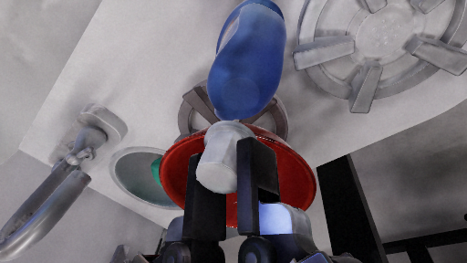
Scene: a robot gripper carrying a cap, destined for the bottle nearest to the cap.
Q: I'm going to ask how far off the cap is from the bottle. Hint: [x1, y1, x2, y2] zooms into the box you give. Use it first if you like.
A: [150, 30, 350, 230]
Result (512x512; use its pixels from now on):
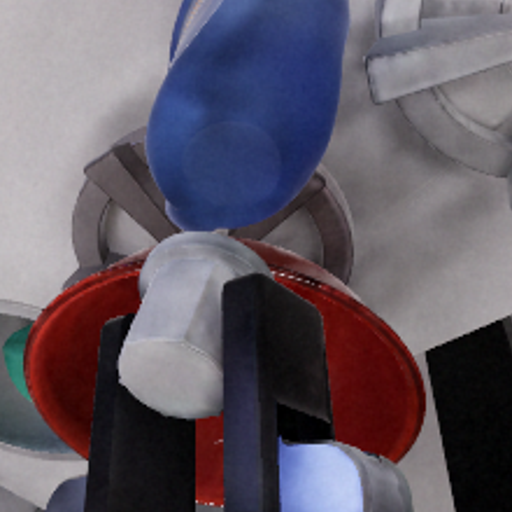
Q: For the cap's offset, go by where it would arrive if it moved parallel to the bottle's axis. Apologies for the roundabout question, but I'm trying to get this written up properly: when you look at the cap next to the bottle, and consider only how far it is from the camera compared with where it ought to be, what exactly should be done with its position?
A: Move it closer to the camera
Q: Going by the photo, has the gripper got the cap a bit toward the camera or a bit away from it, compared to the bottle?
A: A bit away from the camera, 5.1 mm.
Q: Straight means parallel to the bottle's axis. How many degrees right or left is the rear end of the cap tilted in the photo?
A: 8° left.
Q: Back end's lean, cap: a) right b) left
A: b
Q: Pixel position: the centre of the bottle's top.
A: (230, 169)
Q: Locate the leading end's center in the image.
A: (210, 286)
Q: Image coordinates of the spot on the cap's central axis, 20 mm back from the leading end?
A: (179, 364)
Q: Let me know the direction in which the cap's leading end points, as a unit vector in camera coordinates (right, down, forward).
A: [0.25, -0.60, 0.76]
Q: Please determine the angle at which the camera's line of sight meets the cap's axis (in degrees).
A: 43°
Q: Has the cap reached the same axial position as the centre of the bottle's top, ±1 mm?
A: no
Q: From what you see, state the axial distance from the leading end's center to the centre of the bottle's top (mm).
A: 33.5 mm
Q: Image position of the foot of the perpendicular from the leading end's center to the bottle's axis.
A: (212, 266)
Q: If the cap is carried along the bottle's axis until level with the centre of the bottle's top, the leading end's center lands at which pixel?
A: (228, 187)
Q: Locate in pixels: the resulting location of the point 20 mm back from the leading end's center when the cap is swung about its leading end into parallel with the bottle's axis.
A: (195, 369)
